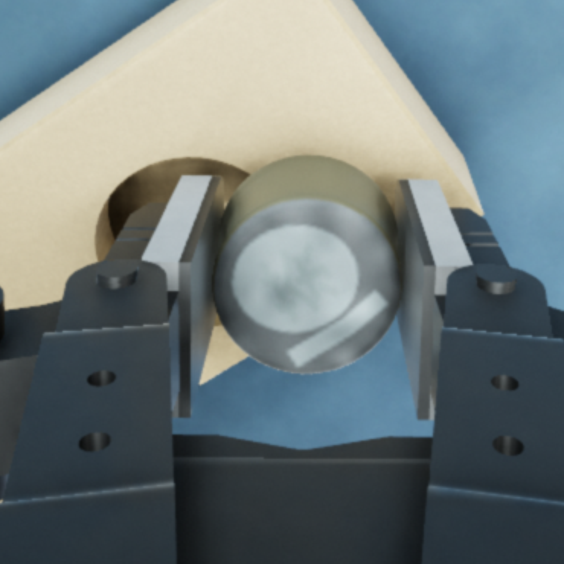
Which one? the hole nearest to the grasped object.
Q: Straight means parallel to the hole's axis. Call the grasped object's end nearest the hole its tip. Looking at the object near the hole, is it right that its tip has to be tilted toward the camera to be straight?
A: Yes
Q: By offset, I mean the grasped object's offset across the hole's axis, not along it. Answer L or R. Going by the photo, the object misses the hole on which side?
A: R
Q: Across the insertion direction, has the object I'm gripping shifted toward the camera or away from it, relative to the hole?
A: It has shifted toward the camera.
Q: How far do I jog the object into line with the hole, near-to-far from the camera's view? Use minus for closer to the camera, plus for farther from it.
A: +6 mm
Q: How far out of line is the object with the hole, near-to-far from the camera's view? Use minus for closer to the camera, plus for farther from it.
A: -6 mm
